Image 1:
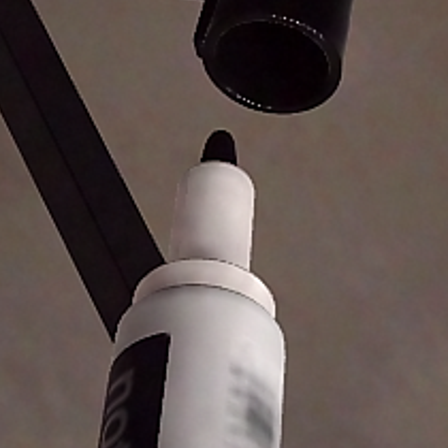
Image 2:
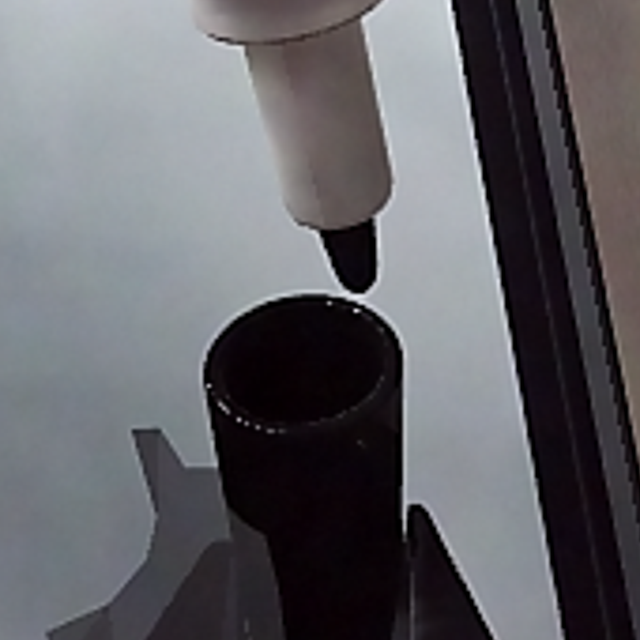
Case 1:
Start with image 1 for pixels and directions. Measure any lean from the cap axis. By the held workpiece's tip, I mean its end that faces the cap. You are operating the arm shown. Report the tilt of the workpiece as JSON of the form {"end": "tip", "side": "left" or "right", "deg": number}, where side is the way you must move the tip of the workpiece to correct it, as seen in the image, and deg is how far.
{"end": "tip", "side": "right", "deg": 6}

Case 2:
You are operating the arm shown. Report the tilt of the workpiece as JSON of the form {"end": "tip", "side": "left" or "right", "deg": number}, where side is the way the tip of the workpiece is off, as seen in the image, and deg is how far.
{"end": "tip", "side": "left", "deg": 6}

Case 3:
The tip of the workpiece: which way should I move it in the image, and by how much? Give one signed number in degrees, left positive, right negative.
-6°

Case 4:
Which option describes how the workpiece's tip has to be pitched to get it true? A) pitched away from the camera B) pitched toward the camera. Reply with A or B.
B

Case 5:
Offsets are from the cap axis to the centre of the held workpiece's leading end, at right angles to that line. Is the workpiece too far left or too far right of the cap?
left

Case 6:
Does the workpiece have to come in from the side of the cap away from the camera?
Yes

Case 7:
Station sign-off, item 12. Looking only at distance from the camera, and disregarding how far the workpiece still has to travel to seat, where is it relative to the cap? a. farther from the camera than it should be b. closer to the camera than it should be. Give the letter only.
a
